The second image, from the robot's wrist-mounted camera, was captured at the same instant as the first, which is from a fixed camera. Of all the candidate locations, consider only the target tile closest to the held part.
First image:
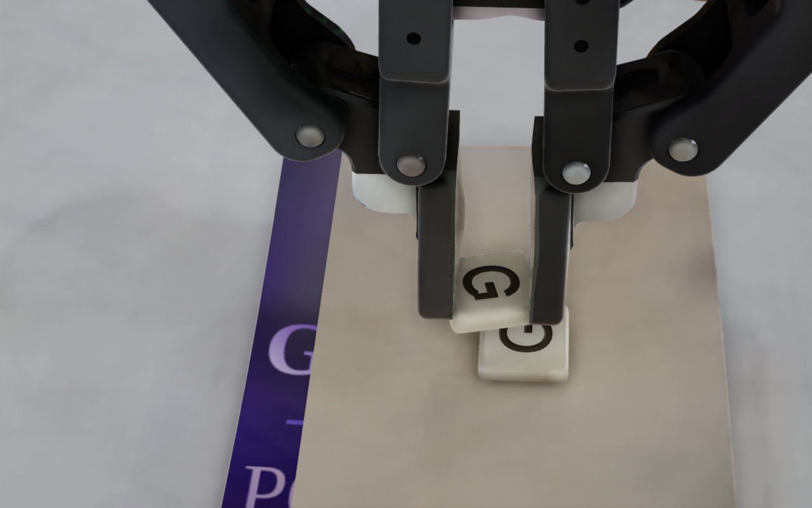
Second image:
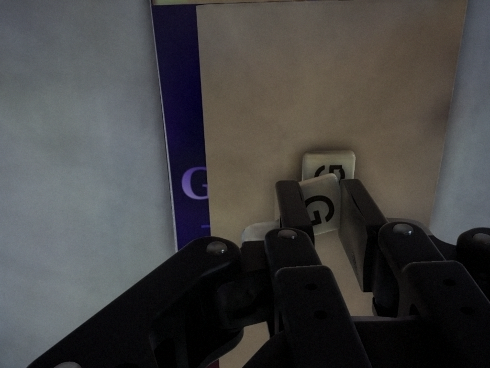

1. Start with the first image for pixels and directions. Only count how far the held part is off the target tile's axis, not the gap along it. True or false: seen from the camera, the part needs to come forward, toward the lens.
False
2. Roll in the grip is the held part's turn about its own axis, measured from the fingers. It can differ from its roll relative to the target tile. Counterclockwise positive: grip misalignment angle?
+14.3°
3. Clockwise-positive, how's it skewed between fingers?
-14.3°
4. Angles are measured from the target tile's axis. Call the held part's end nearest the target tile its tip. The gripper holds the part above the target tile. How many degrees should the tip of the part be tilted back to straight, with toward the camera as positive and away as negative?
-9.9°
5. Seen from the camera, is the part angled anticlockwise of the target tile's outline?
Yes
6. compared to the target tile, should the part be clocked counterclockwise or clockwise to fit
clockwise
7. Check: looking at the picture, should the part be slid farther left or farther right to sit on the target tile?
Farther right
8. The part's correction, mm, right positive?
7.5 mm
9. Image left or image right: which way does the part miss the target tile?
Image left
